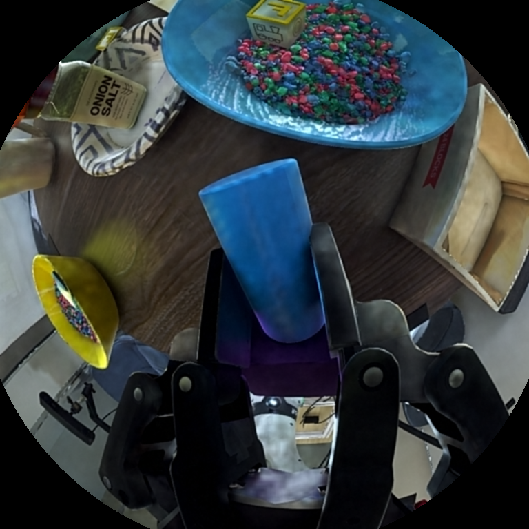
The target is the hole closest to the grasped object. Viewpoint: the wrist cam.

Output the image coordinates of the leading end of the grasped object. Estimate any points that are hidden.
(294, 315)
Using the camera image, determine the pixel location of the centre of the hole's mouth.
(292, 314)
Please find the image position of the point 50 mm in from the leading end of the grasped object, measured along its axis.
(256, 203)
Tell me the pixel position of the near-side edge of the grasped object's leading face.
(302, 341)
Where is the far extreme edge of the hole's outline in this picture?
(284, 291)
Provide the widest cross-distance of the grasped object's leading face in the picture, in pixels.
68 px
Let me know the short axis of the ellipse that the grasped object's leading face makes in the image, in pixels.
50 px
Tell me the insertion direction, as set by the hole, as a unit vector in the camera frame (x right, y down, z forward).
[0.29, 0.78, 0.56]
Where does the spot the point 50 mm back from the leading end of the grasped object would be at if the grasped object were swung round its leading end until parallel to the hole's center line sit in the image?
(258, 205)
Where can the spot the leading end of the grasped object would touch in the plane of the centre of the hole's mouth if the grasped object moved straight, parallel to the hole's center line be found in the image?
(295, 318)
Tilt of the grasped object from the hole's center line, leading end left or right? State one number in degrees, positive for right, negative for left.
0
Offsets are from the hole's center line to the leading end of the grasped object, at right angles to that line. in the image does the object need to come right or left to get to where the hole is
left
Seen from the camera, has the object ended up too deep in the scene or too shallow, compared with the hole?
Too shallow
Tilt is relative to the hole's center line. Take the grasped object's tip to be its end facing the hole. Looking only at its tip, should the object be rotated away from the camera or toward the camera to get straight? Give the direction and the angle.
Away from the camera, 3°
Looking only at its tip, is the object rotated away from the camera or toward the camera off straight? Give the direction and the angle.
Toward the camera, 3°
